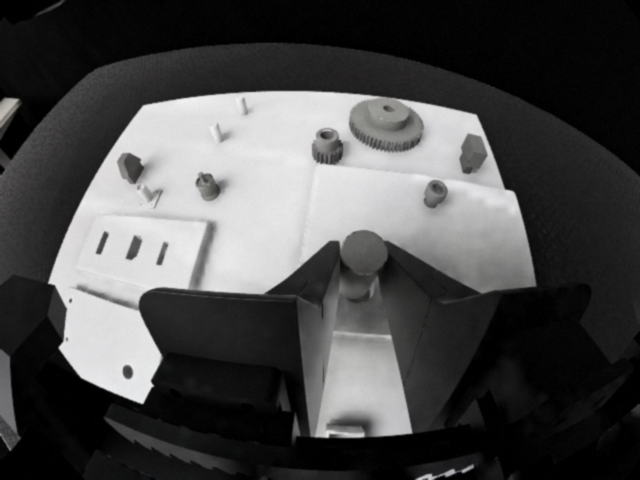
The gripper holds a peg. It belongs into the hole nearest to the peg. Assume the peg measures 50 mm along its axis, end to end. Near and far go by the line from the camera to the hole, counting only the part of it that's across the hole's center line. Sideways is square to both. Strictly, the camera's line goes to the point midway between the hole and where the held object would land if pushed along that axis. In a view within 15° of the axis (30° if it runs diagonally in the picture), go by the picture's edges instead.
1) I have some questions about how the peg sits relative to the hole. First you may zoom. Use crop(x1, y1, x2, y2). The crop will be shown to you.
crop(310, 210, 410, 310)
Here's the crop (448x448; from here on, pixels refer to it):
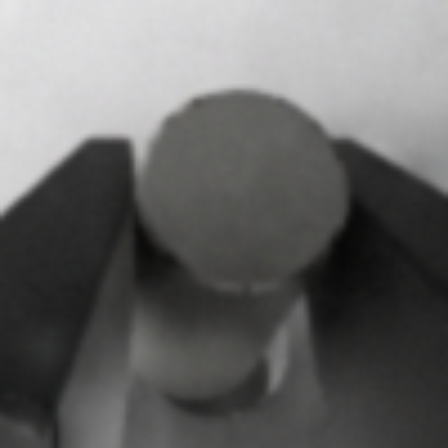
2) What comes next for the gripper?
Tilt the peg's top 4.7° further from the camera, pivoting on its bottom. Shift the peg 2.9 mm to the right. Then guide it straight in.
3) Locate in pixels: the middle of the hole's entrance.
(215, 344)
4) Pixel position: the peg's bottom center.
(193, 330)
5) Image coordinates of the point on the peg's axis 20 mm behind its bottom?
(209, 286)
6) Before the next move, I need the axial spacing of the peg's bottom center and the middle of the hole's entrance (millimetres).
1.3
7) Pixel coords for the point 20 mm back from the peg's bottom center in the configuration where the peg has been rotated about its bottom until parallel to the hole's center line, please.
(213, 271)
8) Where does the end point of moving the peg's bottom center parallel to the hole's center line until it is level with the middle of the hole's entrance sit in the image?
(192, 334)
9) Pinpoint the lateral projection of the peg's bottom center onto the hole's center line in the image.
(217, 341)
